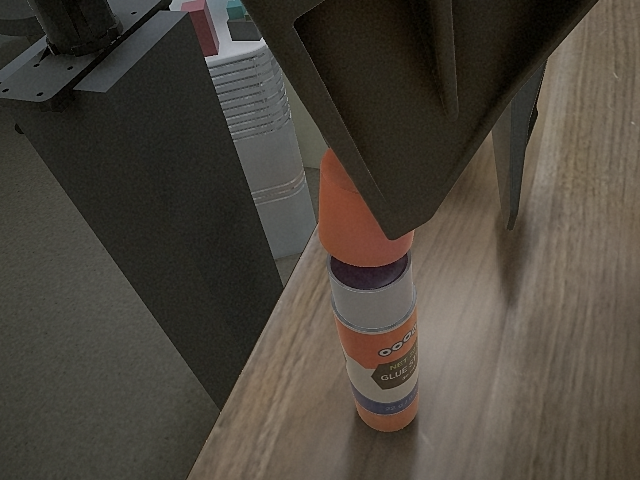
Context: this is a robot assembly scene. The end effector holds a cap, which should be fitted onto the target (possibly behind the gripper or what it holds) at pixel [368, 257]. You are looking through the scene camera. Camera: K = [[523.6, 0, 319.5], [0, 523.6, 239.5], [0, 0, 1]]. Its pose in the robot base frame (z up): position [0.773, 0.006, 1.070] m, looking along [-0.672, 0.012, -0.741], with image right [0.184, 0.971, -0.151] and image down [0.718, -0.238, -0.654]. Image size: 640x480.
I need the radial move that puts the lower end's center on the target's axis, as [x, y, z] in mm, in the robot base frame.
[5.2, -0.9, 0.0]
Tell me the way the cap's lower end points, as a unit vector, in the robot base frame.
[0.03, -0.17, -0.99]
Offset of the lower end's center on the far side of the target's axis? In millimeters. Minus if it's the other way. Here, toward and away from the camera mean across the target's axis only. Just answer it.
5.3
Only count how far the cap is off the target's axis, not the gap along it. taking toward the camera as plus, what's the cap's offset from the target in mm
-5.3 mm
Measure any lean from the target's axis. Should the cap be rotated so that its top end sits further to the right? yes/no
no
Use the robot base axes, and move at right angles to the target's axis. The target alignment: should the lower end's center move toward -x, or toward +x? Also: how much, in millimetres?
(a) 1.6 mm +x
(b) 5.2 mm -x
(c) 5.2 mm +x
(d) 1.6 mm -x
c
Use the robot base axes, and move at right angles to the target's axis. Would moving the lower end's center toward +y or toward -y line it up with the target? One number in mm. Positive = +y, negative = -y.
-0.9
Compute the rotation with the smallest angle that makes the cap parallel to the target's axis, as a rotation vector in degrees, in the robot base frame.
[10, 2, 0]
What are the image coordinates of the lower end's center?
(365, 232)
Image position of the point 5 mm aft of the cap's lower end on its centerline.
(366, 219)
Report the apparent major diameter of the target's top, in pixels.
86 px
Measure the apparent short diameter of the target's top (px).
66 px
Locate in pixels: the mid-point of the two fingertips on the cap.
(387, 189)
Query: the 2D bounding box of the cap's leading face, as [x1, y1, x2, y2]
[318, 201, 412, 267]
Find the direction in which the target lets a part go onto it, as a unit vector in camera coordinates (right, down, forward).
[0.15, 0.65, 0.74]
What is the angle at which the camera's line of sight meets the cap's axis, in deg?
46°
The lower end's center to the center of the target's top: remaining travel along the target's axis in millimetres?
5.0 mm
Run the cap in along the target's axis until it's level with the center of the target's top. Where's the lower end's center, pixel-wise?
(366, 243)
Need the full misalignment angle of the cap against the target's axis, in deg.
10°
